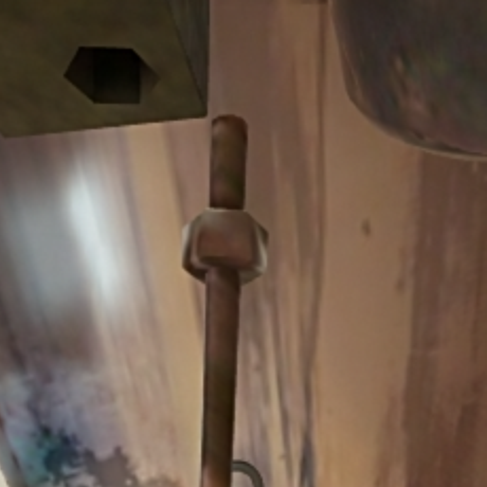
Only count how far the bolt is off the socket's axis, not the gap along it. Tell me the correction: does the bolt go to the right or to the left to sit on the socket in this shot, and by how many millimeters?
To the left, 14.0 millimeters

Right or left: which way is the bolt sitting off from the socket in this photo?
right

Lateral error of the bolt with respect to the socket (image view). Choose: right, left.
Right

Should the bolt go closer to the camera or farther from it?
Farther
